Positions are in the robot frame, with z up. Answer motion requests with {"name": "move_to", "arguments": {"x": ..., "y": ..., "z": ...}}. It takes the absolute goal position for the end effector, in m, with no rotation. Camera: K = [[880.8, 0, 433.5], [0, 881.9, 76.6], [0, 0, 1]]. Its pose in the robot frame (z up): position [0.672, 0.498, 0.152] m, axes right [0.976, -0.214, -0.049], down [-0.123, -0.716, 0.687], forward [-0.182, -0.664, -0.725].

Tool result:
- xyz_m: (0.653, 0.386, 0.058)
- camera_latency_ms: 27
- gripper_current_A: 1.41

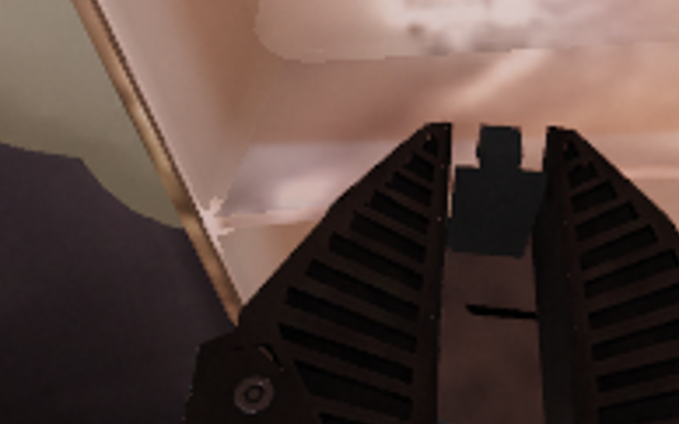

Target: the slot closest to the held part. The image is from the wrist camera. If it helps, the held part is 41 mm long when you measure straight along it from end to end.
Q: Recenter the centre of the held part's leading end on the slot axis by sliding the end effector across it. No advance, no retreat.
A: {"name": "move_to", "arguments": {"x": 0.658, "y": 0.385, "z": 0.055}}
